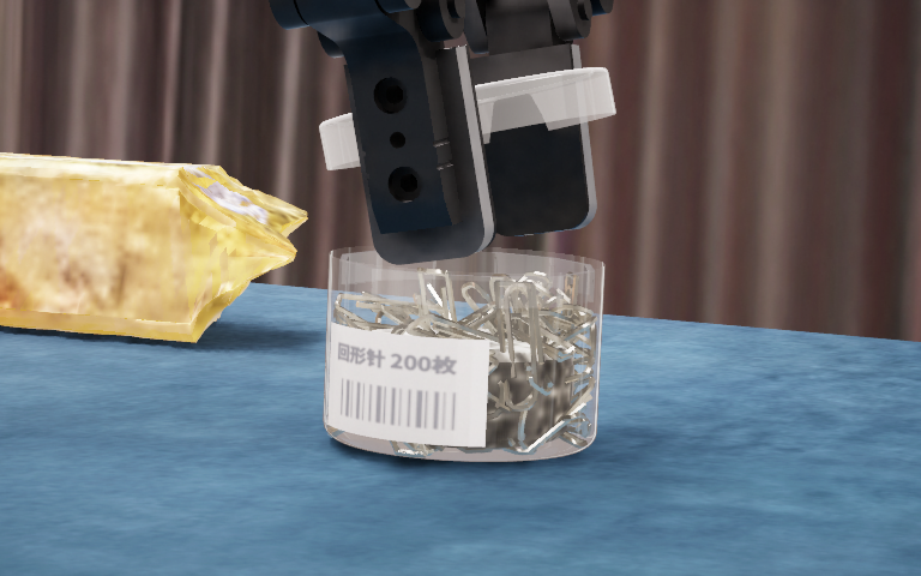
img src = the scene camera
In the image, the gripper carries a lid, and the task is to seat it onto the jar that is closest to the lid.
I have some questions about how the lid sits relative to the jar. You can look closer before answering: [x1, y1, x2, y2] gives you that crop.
[220, 0, 650, 430]
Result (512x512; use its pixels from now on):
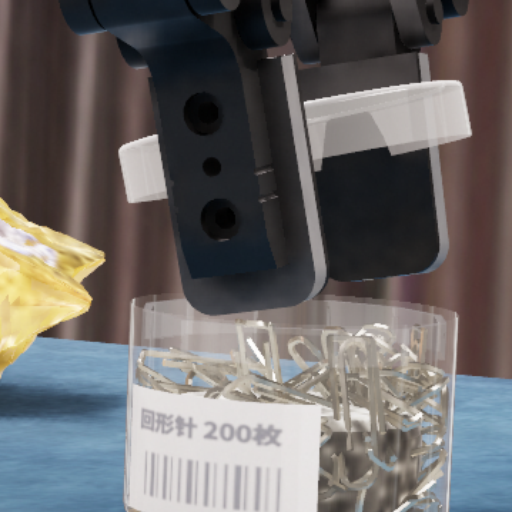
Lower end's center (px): (300, 168)
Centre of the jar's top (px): (294, 313)
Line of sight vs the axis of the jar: 84°
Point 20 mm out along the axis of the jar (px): (299, 191)
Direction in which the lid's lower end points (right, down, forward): [0.19, 0.98, 0.03]
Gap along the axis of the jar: 24 mm
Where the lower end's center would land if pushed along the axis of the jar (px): (293, 313)
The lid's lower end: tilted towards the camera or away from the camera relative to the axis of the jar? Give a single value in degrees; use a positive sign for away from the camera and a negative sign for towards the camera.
-5
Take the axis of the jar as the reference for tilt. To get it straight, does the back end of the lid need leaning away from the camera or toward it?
Toward the camera
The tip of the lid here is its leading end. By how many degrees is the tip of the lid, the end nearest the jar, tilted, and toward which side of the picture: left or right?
14° to the right
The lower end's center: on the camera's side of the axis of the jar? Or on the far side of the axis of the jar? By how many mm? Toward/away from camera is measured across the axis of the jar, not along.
Hard to tell from this view: somewhere between 3 mm to the camera's side and 7 mm to the far side. A closer look or another angle would help.
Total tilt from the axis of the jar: 14°
